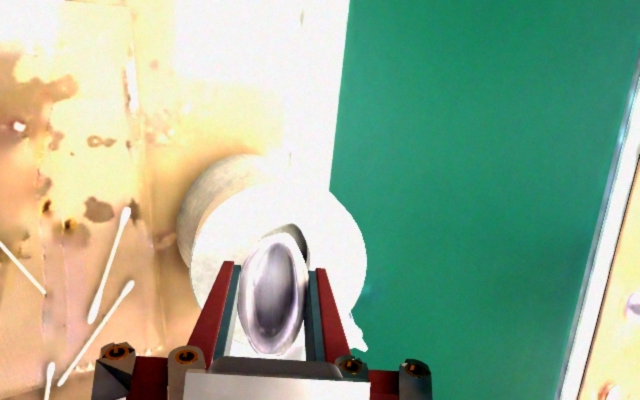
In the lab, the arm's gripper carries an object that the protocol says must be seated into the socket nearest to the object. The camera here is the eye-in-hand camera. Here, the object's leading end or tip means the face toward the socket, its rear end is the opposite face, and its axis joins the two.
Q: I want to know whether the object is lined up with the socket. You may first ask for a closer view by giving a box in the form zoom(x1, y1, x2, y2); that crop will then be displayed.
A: zoom(180, 140, 420, 380)
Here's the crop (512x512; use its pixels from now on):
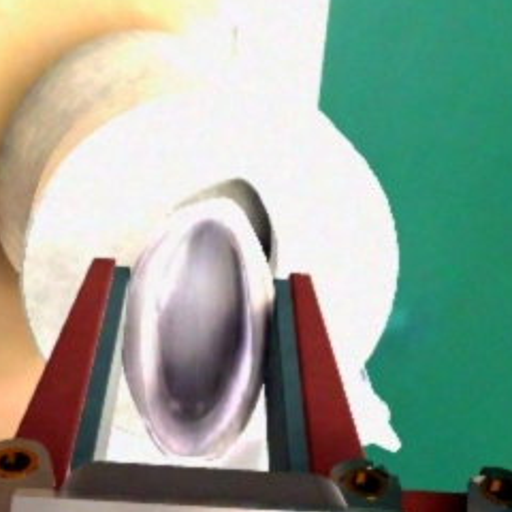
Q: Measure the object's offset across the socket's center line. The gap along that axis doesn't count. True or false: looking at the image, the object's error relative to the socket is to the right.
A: False
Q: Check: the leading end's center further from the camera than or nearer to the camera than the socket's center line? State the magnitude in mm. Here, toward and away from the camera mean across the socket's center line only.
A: nearer, 7.3 mm
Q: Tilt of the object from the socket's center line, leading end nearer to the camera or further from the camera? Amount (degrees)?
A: further, 8 deg
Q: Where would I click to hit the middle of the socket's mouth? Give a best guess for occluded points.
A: (214, 276)
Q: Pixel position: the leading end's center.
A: (198, 311)
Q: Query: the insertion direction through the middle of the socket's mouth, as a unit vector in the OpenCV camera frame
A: [-0.17, -0.22, 0.96]
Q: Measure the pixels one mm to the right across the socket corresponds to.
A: 4.3
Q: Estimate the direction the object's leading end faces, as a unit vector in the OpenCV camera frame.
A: [-0.08, -0.11, 0.99]
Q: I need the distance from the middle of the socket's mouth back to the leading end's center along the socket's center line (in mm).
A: 34.5 mm
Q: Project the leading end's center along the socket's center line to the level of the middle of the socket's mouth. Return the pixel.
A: (187, 253)
